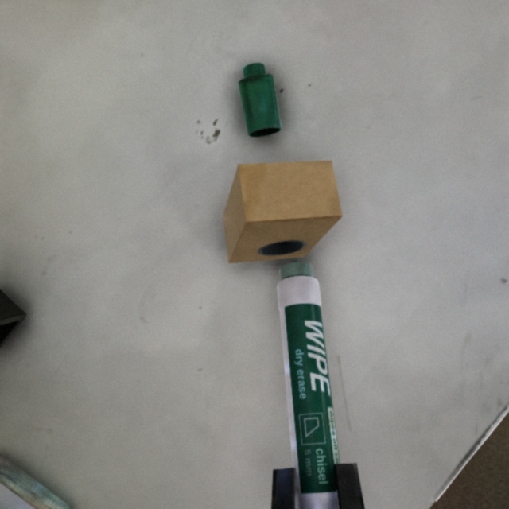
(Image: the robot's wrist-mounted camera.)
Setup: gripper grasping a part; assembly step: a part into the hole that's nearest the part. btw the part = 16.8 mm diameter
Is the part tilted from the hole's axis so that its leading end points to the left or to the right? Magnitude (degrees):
3 degrees right

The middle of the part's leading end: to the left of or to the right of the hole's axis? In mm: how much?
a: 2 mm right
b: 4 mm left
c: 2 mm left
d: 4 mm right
d

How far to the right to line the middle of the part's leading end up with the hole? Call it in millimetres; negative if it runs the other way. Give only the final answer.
-4

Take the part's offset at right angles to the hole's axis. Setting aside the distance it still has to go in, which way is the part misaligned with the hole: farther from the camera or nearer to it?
Farther

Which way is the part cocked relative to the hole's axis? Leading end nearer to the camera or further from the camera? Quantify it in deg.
9 degrees further

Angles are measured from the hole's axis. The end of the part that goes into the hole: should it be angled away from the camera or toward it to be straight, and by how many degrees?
Toward the camera, 9°

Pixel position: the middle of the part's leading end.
(294, 260)

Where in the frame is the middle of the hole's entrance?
(282, 248)

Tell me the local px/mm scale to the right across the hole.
2.5

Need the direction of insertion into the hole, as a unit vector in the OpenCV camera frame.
[-0.13, -0.95, 0.27]

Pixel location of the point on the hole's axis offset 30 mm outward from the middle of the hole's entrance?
(293, 321)

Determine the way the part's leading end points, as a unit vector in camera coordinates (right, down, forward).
[-0.06, -0.91, 0.42]

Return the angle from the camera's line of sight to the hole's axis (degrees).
74

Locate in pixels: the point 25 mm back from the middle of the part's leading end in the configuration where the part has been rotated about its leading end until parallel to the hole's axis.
(304, 320)

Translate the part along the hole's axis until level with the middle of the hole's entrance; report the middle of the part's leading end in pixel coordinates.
(292, 249)

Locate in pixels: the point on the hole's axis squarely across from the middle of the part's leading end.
(283, 259)
